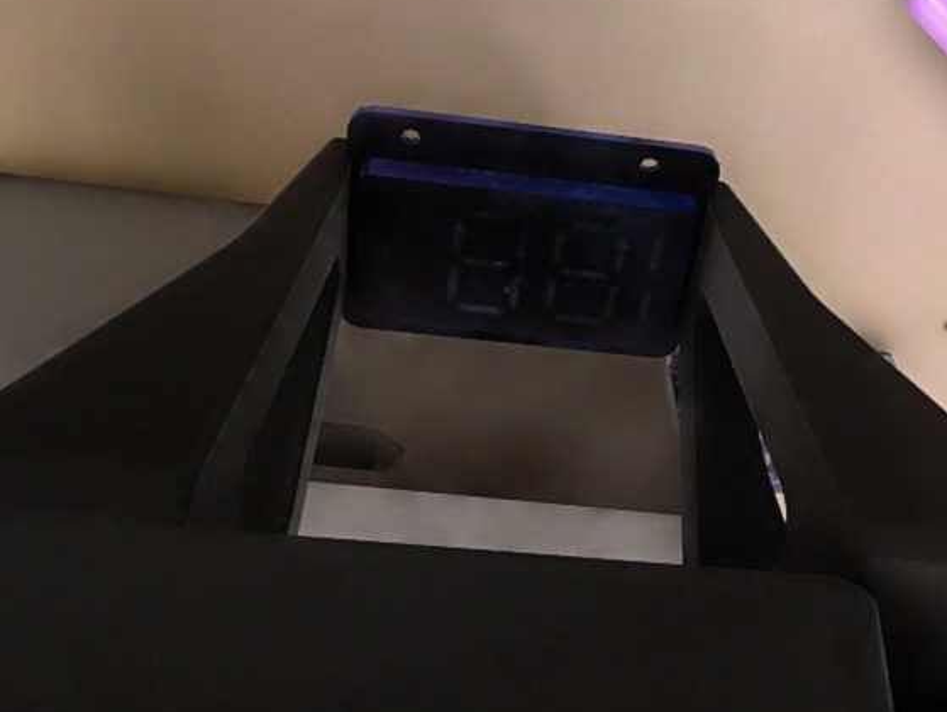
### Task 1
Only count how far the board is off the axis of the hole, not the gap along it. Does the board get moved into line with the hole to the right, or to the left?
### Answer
left

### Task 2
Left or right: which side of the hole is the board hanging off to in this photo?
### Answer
right

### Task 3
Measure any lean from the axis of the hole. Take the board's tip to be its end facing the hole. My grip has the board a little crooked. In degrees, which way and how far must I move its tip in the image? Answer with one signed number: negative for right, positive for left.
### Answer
2°

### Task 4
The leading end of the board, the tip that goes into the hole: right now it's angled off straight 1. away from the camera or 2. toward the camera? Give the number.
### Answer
1
